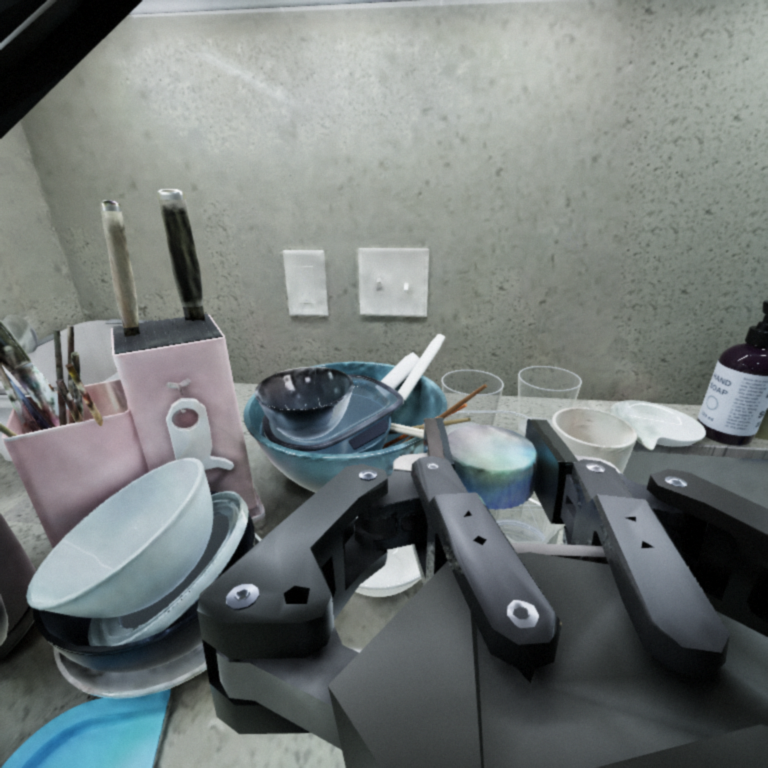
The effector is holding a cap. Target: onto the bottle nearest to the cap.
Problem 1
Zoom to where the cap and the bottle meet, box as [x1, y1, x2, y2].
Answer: [330, 430, 600, 700]
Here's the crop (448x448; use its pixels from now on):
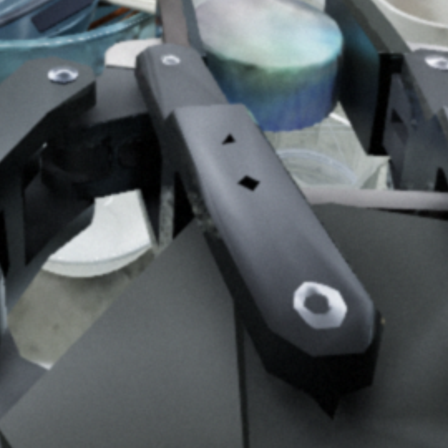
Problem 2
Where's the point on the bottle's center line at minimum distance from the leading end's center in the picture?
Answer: (326, 87)
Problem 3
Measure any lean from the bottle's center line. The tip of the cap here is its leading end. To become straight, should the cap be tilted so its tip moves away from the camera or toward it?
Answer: It should be tilted so its tip moves away from the camera.
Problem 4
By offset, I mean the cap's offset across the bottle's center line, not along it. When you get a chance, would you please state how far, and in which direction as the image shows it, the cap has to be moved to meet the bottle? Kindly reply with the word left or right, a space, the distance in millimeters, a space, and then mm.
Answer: right 14 mm
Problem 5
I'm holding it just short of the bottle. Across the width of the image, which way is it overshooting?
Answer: To the left.
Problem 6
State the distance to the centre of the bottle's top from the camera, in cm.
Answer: 18.2 cm
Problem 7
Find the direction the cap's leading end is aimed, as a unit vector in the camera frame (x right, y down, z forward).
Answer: [0.00, 0.92, 0.38]
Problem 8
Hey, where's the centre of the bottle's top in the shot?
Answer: (316, 145)
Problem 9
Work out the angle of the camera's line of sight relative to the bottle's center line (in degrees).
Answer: 49 degrees
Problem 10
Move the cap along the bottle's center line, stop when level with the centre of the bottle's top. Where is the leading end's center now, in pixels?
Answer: (252, 142)
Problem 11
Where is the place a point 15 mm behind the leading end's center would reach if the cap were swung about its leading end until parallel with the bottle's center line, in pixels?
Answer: (266, 28)
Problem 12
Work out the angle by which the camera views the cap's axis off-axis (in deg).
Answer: 56 degrees
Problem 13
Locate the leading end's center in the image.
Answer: (259, 84)
